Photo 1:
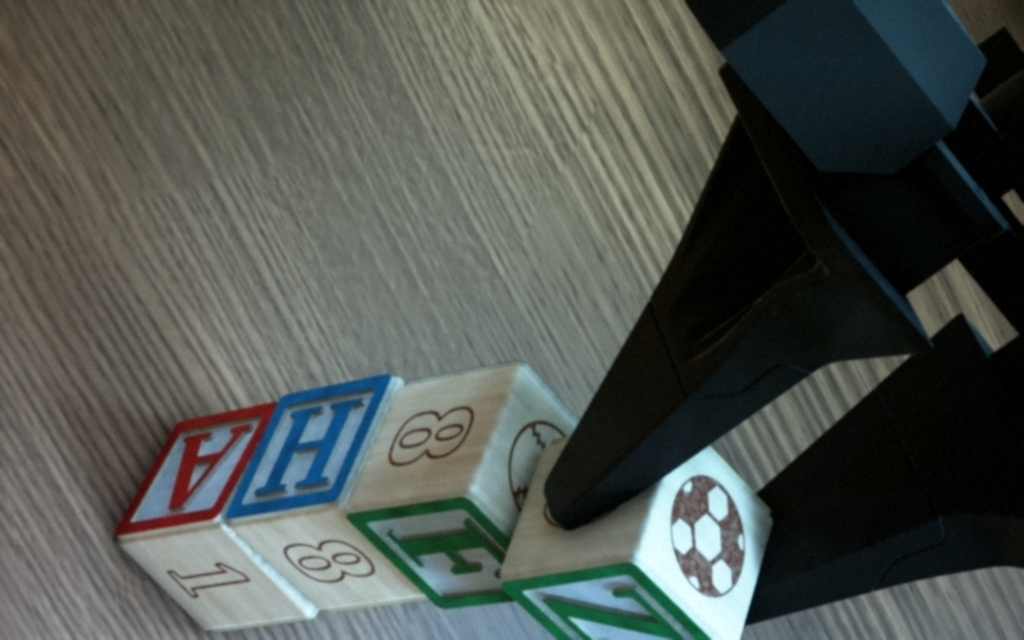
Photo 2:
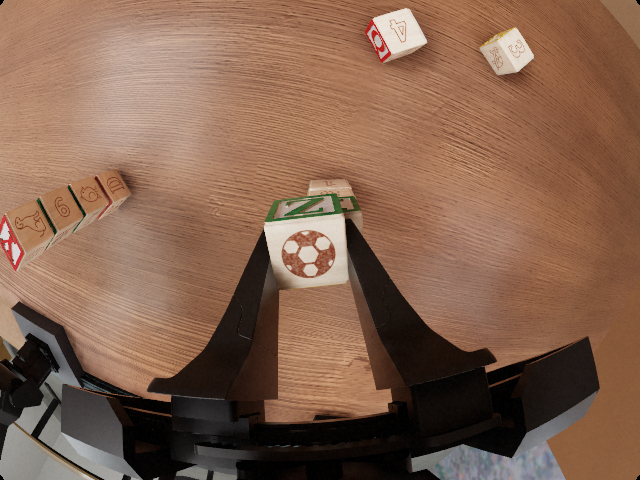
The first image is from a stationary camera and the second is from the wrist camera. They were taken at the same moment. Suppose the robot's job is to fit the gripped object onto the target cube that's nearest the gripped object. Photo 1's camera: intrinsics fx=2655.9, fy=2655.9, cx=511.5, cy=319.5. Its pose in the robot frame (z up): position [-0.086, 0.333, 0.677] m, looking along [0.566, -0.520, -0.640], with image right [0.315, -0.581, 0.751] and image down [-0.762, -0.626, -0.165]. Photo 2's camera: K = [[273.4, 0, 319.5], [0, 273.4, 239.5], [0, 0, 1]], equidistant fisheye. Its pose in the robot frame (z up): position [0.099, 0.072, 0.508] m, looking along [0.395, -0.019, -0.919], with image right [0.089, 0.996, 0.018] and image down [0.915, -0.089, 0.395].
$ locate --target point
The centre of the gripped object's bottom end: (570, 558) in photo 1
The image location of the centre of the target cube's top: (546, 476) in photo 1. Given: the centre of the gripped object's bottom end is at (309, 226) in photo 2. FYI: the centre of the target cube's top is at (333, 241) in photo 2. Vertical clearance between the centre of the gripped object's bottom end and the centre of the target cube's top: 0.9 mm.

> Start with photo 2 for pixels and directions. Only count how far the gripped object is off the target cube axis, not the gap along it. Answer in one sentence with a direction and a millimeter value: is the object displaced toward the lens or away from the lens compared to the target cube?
It is displaced 9 mm toward the lens.
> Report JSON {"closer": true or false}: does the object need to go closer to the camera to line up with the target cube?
{"closer": false}
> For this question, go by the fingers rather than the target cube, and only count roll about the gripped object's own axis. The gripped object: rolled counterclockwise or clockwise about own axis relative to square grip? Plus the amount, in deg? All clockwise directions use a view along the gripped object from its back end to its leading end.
0.0 degrees
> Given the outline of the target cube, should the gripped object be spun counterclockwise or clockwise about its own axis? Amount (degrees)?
Clockwise, 1.3 degrees
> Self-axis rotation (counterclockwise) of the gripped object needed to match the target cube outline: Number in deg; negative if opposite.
-1.3
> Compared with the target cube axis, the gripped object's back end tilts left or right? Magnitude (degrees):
Right, 0.3 degrees
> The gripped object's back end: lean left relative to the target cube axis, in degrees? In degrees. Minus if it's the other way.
-0.3
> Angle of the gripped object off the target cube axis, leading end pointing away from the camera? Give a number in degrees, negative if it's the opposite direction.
-1.0
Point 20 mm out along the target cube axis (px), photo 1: (637, 461)
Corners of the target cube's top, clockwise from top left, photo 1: (523, 355), (620, 459), (569, 597), (466, 494)
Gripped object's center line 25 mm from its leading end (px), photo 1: (686, 540)
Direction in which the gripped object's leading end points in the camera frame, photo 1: [-0.75, 0.18, 0.63]
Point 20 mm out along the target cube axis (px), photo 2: (336, 260)
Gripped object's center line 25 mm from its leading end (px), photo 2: (308, 249)
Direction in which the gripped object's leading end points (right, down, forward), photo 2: [-0.02, -0.41, 0.91]
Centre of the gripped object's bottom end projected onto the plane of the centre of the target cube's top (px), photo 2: (309, 225)
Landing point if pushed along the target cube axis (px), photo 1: (565, 559)
